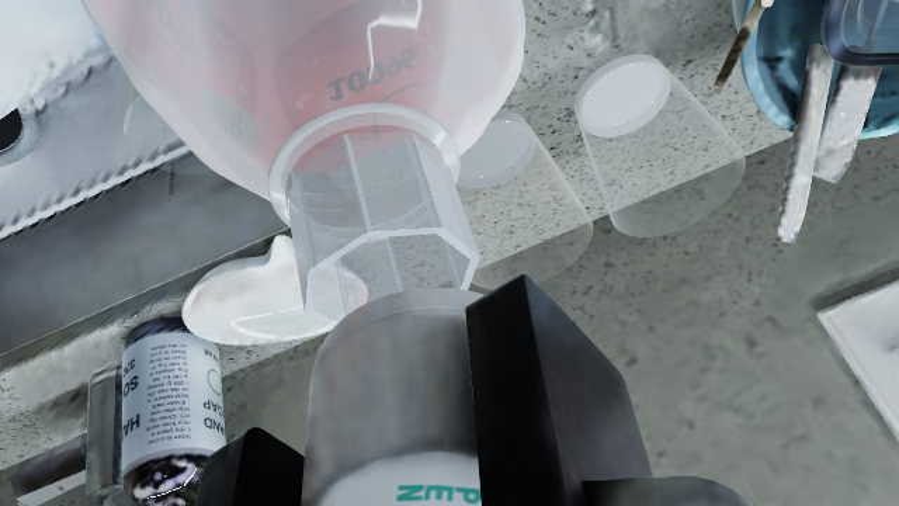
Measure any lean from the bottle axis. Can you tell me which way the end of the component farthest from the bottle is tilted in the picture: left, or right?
Left
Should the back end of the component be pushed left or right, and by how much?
Right, 11°
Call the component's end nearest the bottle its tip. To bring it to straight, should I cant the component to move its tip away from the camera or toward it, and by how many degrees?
Tip toward the camera, 20°
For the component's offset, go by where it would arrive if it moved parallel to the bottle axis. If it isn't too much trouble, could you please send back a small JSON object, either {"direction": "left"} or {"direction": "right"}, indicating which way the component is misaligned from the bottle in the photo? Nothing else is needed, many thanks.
{"direction": "right"}
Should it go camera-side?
No.
